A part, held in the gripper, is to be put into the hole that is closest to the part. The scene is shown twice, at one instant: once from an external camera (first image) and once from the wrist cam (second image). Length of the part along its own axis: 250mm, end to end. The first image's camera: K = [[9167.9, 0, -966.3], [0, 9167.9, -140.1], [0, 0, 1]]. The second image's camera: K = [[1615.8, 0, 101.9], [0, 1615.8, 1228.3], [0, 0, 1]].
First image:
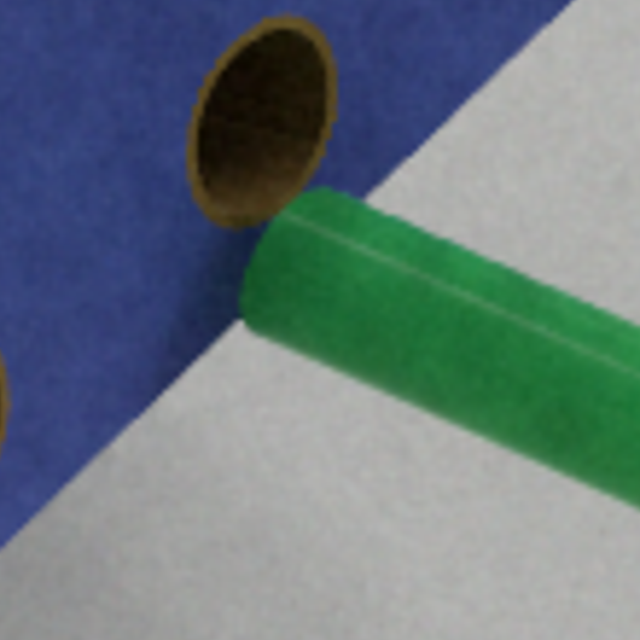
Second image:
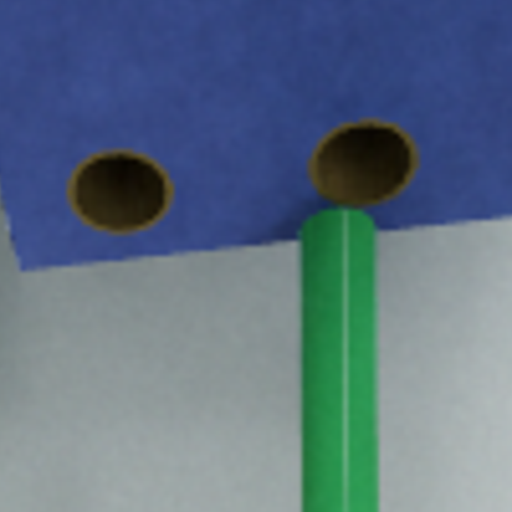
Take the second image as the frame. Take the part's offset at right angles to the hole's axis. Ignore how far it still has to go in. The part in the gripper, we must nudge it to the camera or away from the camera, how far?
To the camera, 6.0 mm.

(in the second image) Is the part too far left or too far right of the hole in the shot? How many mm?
Left, 3.0 mm

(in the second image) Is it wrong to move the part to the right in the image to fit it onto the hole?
No

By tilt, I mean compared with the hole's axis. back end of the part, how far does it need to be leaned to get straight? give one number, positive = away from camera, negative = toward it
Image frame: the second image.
-11°

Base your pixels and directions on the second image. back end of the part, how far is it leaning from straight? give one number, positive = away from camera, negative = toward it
+11°

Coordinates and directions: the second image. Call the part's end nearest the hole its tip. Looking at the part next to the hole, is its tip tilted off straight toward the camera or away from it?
Its tip is tilted off toward the camera.
